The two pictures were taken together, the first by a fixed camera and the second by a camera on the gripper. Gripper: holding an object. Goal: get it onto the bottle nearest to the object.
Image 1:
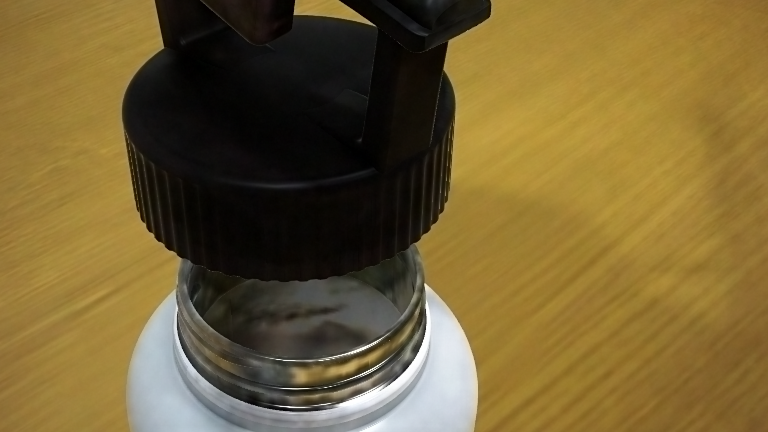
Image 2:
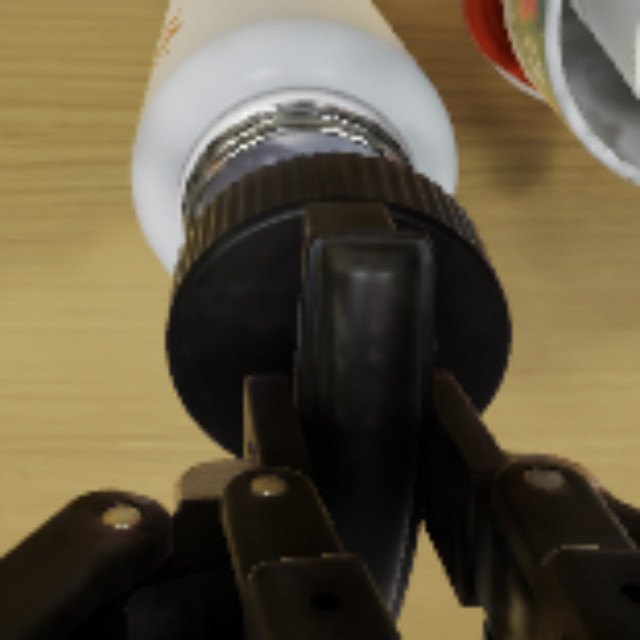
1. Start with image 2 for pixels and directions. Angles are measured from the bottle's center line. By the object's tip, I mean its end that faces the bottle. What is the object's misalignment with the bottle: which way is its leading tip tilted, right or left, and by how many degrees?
Right, 2 degrees
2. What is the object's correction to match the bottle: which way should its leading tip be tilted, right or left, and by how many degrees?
Left, 2 degrees
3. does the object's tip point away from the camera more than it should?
no
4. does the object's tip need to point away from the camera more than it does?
yes
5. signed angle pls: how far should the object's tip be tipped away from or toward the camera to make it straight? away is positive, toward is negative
+4°
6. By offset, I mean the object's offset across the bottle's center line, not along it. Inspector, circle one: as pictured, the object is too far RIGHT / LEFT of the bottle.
Right
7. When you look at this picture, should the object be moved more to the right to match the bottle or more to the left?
left
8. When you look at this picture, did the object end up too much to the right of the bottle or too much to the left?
right
